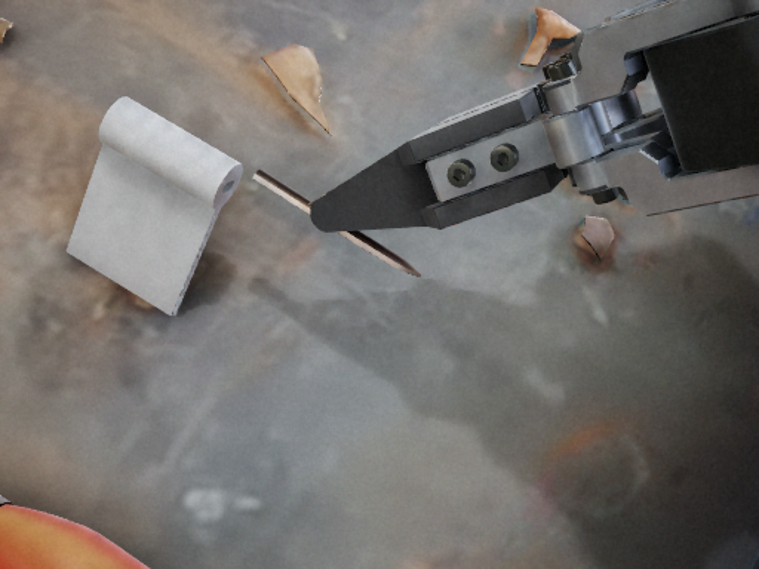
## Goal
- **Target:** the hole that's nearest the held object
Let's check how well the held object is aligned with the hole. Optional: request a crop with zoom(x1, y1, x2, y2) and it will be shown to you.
zoom(190, 110, 340, 260)
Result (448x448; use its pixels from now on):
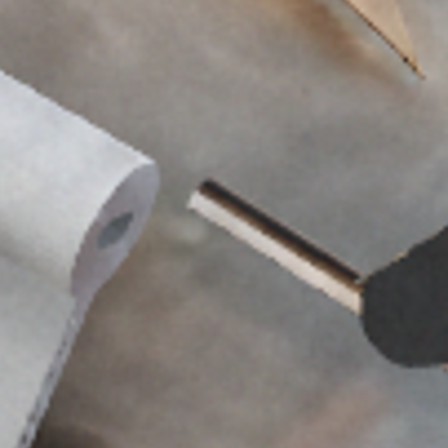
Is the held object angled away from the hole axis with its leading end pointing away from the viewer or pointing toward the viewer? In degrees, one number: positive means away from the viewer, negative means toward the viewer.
0
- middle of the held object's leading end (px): (199, 190)
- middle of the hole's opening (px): (114, 231)
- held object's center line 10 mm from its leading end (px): (304, 256)
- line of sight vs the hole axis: 73°
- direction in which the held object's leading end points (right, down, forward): [-0.84, -0.53, 0.15]
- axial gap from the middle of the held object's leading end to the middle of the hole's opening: 4.3 mm
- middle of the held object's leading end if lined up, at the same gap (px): (159, 257)
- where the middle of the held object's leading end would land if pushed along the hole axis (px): (154, 164)
